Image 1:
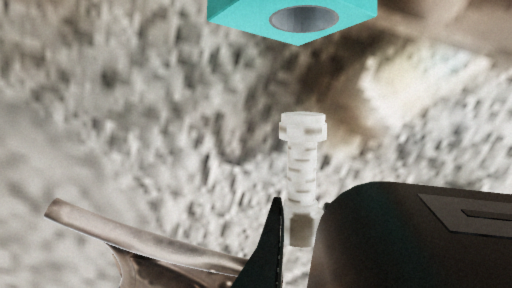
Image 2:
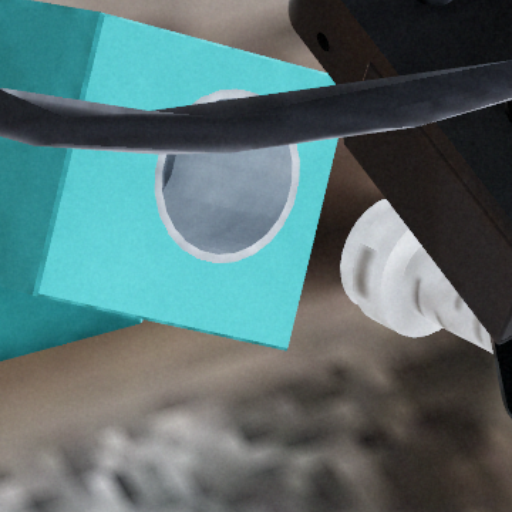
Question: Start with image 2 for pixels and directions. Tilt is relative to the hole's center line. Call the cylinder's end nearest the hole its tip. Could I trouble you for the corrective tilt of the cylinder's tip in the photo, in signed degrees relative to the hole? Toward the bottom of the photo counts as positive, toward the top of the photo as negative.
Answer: +9.8°

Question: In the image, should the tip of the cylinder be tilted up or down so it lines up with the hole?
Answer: down

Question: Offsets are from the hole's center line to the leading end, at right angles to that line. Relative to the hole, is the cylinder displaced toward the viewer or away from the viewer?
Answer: Away from the viewer

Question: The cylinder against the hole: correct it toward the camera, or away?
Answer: toward the camera

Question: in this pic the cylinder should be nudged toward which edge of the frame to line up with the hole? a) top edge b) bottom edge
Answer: a

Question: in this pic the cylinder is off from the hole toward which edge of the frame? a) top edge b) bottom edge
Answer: b

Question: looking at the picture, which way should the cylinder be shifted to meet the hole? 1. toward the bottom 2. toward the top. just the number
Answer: 2

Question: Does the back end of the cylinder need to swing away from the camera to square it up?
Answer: No

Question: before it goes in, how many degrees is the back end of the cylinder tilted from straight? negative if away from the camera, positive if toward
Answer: -8.2°

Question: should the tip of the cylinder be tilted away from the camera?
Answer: yes
